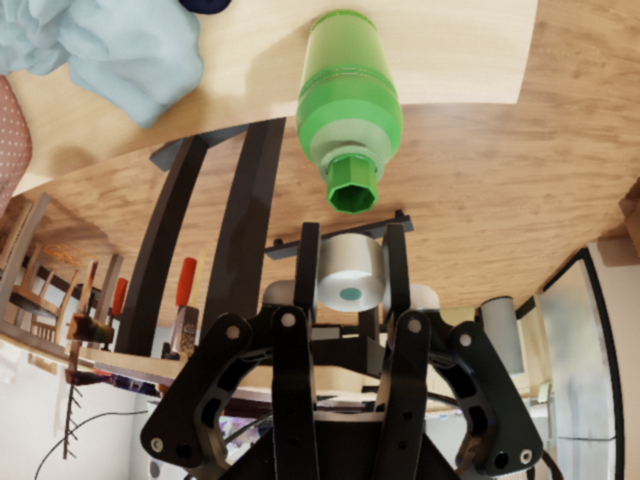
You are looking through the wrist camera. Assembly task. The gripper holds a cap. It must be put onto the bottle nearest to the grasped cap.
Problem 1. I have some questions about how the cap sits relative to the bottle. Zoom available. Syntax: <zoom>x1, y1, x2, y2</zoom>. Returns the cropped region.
<zoom>260, 110, 460, 310</zoom>
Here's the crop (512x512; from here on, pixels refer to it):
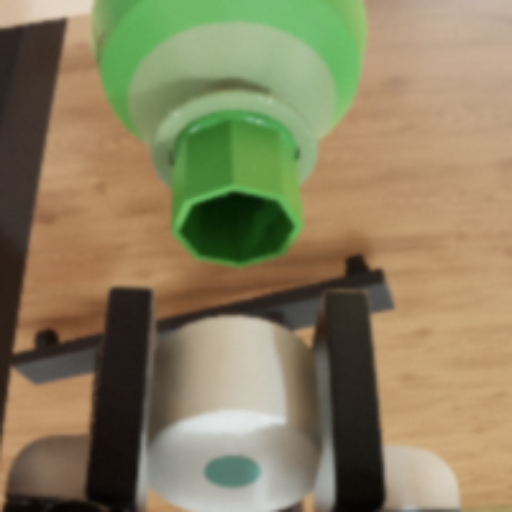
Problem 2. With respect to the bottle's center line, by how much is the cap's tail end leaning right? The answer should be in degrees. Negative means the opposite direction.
-1
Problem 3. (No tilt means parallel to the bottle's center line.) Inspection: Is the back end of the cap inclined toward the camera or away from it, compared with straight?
The back end is inclined 13° toward the camera.
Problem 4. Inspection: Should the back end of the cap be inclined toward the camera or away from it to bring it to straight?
The back end should be inclined 13° away from the camera.
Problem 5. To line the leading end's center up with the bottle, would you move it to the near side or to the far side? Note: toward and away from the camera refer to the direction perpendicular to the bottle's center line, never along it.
Near side
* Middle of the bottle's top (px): x=237, y=229
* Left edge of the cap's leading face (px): x=148, y=374
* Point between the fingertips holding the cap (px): x=236, y=321
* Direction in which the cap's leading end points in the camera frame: [0.07, -0.72, 0.69]
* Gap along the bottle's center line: 27.0 mm
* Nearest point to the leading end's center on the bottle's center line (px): x=240, y=355
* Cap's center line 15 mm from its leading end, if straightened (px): x=234, y=453
